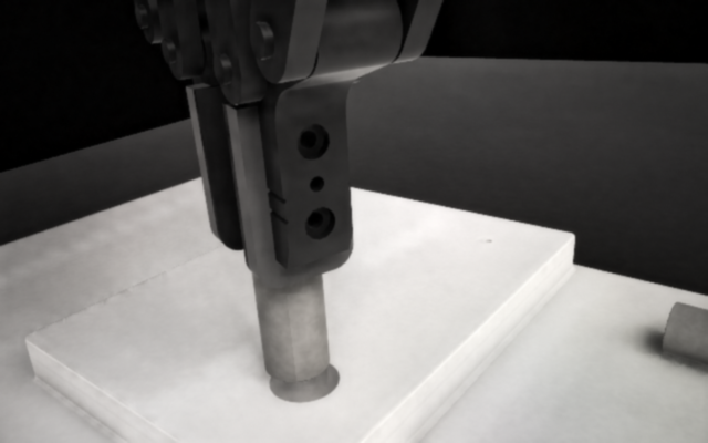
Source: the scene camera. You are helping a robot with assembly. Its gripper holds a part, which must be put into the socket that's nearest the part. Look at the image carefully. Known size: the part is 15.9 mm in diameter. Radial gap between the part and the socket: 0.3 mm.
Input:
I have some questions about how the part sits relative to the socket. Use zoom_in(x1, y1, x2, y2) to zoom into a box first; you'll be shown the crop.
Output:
zoom_in(210, 243, 410, 443)
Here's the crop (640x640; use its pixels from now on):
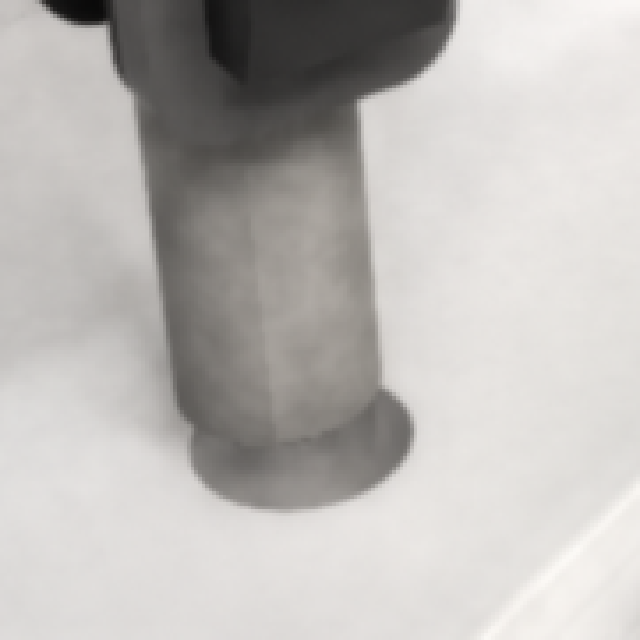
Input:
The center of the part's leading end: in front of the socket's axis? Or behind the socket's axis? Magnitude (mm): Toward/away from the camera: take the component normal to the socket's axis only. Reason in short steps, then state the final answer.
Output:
Bottom at (279, 384), socket at (301, 436)
Gap along the axis ≈ 2.4 mm
Pushed straight in, it lands at (282, 410)
Its miss has a component of 28.0 px away from the viewer
Scale that way ≈ 7.85 px/mm
Offset = 28.0 / 7.85 = 3.6 mm
So: behind, 3.6 mm
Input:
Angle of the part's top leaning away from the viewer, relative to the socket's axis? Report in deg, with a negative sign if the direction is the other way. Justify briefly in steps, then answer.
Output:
If it were straight, the part would be seen about 55° from end-on
It's seen about 54° from end-on
Its top leans 55 - 54 = 1° toward the viewer, so its bottom points away from the viewer
So: -1
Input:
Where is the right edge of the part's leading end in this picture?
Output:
(382, 371)
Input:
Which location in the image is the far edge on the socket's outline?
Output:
(294, 372)
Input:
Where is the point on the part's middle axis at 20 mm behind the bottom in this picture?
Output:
(253, 158)
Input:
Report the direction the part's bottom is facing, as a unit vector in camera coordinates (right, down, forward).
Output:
[0.06, 0.92, 0.39]
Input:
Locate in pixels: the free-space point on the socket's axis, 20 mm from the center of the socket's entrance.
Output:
(278, 206)
